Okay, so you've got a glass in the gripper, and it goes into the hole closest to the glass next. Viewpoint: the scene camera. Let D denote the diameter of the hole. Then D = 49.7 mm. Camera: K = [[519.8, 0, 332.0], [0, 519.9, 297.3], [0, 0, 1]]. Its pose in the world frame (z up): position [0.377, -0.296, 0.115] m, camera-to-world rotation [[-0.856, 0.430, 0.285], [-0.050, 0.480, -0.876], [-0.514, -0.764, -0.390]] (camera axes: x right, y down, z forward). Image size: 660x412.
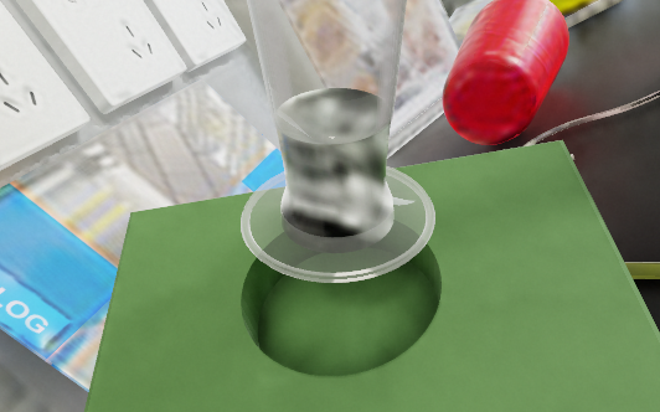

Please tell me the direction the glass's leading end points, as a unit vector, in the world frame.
[0.47, -0.30, -0.83]
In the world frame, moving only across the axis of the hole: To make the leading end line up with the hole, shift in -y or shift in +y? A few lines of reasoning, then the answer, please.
Move right ≈ -3.6 mm, along [-0.94, -0.13, -0.31]
Move away from the camera ≈ -13.2 mm, along [-0.03, -0.89, 0.46]
y: -3.6 × -0.13 + -13.2 × -0.89 = 12.2 mm
So: +y
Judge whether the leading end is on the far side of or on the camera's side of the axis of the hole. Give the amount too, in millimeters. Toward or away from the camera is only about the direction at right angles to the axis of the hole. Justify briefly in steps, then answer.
Leading end at [337, 216], hole at [338, 285]
Gap along the axis ≈ 9.8 mm
Pushed straight in, it lands at [343, 242]
Its miss has a component of 40.0 px away from the camera
Scale that way ≈ 3.03 px/mm
Offset = 40.0 / 3.03 = 13.2 mm
So: 13.2 mm to the far side
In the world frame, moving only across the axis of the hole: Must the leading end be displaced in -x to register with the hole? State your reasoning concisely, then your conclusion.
Move right ≈ -3.6 mm, along [-0.94, -0.13, -0.31]
Move away from the camera ≈ -13.2 mm, along [-0.03, -0.89, 0.46]
x: -3.6 × -0.94 + -13.2 × -0.03 = 3.8 mm
So: No
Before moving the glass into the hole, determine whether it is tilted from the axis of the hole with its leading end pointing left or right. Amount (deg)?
8° left
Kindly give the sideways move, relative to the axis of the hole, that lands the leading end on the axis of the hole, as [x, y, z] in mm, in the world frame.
[3.8, 12.2, -4.9]
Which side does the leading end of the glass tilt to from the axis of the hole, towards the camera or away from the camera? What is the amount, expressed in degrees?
7° towards
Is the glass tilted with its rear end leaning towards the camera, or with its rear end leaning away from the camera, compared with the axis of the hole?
Away
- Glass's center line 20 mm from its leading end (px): [334, 143]
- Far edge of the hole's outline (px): [322, 214]
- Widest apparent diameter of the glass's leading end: 194 px
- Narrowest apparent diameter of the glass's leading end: 119 px
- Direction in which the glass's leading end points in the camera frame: [0.04, 0.69, 0.72]
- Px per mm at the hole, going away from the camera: 3.2
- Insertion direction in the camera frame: [0.16, 0.57, 0.81]
